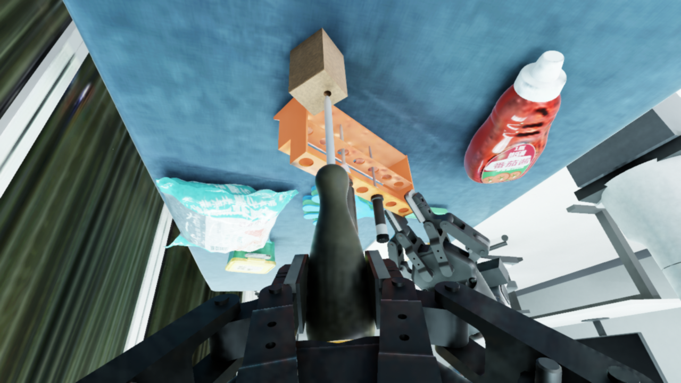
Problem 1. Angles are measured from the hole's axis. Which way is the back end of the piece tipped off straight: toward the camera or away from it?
The back end is tipped toward the camera.
